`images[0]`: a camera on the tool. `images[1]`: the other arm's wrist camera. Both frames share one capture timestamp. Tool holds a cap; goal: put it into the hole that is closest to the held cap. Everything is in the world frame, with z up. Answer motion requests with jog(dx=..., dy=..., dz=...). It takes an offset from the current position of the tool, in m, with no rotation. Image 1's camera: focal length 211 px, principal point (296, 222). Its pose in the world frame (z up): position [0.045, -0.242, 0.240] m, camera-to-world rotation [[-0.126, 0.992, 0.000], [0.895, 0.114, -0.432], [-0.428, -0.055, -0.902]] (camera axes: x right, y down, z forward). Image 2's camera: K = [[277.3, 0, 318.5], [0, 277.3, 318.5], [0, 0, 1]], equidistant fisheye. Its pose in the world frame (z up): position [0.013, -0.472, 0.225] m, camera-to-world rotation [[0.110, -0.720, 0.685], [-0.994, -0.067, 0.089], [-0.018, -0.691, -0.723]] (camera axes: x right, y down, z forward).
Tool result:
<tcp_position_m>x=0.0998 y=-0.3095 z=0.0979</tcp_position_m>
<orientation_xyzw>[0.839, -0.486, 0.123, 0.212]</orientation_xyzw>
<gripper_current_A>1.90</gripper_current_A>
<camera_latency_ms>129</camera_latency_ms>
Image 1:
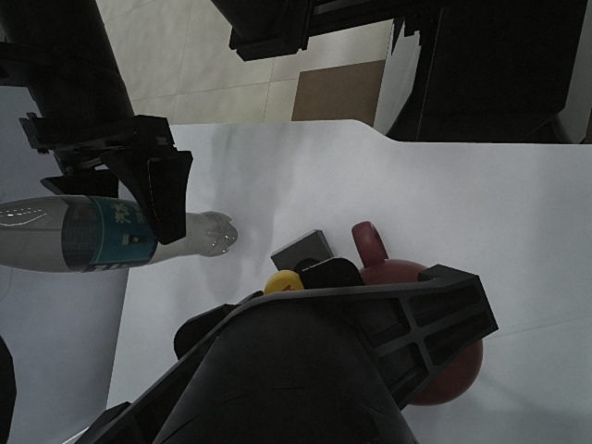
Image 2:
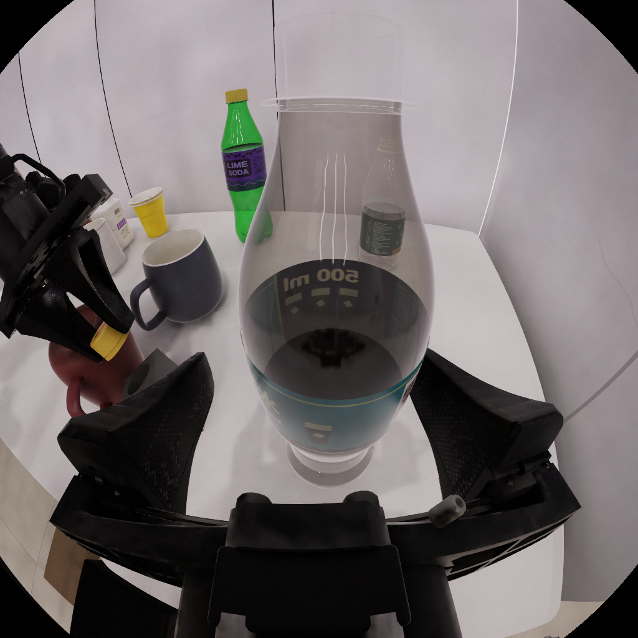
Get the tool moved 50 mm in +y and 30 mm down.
jog(dx=0.0000, dy=0.0500, dz=-0.0300)
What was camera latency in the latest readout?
129 ms
